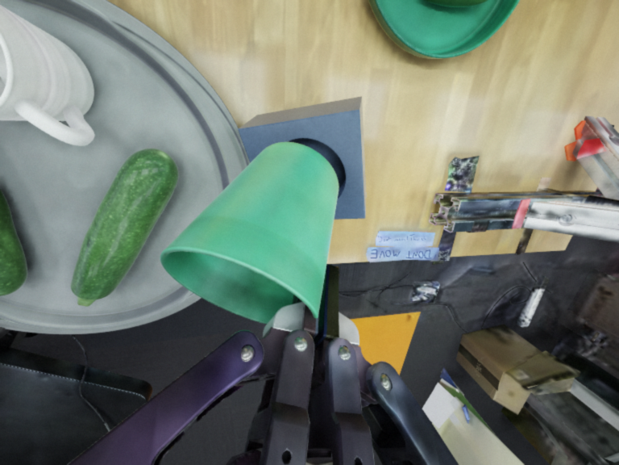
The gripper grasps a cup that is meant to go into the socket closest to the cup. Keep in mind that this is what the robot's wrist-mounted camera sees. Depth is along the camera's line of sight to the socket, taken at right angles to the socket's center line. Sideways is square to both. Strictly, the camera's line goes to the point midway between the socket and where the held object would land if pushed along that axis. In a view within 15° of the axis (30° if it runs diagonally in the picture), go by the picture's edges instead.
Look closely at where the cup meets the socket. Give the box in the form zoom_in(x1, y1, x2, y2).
zoom_in(140, 80, 490, 430)
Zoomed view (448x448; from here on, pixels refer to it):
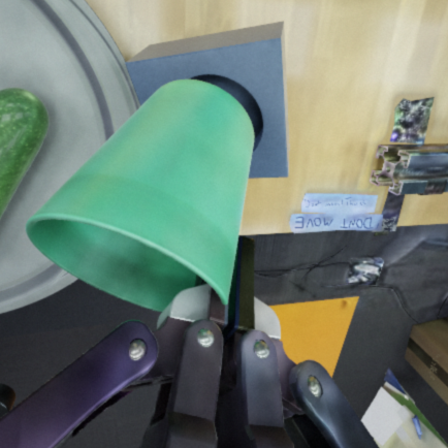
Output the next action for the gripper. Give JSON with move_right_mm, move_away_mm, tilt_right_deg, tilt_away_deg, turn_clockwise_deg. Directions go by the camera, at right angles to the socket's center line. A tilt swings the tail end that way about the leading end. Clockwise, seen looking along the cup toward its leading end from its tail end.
{"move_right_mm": 5.4, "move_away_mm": 11.8, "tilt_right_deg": 0, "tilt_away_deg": -12, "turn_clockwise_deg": 0}
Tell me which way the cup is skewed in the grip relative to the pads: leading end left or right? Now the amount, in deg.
8 deg right
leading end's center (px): (201, 128)
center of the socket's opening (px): (213, 125)
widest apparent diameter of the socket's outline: 101 px
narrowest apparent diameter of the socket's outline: 88 px
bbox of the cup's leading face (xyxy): [150, 77, 254, 167]
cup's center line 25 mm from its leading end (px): (184, 161)
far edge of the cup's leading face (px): (186, 159)
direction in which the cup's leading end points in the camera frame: [0.28, -0.76, 0.58]
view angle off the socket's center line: 30 deg
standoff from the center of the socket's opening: 28 mm
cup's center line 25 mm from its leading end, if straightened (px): (187, 154)
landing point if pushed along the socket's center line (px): (212, 105)
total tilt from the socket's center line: 12 deg
